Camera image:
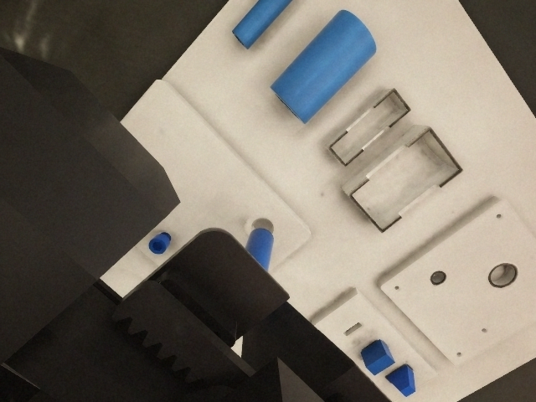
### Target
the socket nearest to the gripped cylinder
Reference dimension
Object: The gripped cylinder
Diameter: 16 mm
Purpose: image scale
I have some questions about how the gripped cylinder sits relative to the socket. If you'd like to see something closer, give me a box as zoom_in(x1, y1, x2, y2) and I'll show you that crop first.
zoom_in(210, 200, 310, 300)
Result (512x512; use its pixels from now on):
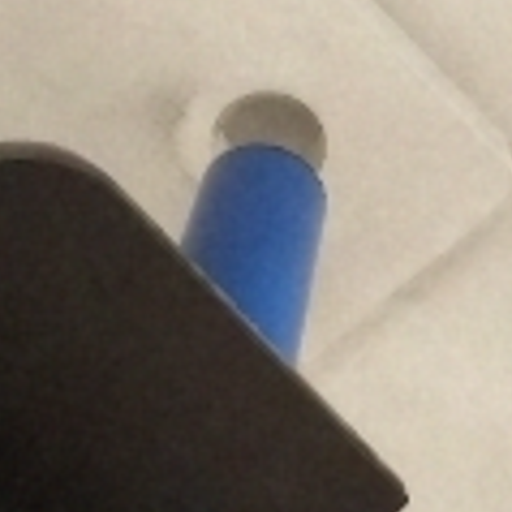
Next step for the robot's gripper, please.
Tilt the gripped cylinder's rear end 5 deg right and 7 deg towards the camera, pivoting on its leading end. Move the gripped cylinder 6.3 mm away from the camera. Then slide it straight in.
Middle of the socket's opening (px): (267, 146)
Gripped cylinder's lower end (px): (262, 199)
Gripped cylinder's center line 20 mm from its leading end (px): (237, 293)
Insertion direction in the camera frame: [0.03, -0.30, 0.95]
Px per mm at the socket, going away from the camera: 6.4
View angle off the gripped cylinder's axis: 32 deg
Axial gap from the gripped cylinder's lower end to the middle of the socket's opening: 30.7 mm
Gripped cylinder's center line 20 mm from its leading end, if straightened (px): (254, 277)
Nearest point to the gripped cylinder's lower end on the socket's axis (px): (255, 244)
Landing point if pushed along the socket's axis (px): (273, 106)
